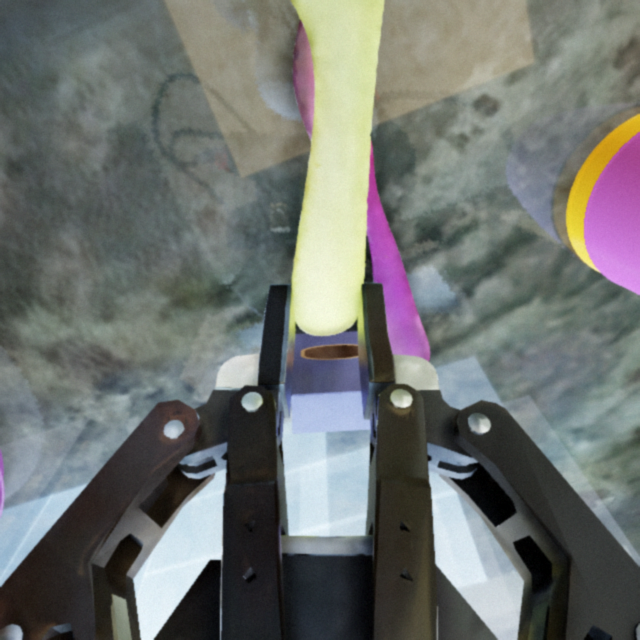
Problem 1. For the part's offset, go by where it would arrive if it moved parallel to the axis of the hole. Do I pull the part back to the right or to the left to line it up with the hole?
right
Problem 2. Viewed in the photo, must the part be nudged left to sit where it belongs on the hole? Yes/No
No
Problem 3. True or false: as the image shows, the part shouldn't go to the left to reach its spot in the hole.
True
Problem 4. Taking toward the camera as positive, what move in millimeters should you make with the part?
-1.1 mm
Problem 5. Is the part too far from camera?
No
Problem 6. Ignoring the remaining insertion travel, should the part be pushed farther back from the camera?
Yes.
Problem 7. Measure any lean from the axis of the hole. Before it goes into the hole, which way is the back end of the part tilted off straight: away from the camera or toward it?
The back end is tilted 3.8° away from the camera.
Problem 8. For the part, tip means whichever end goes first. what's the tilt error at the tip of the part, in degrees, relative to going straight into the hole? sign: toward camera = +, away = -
+3.8°
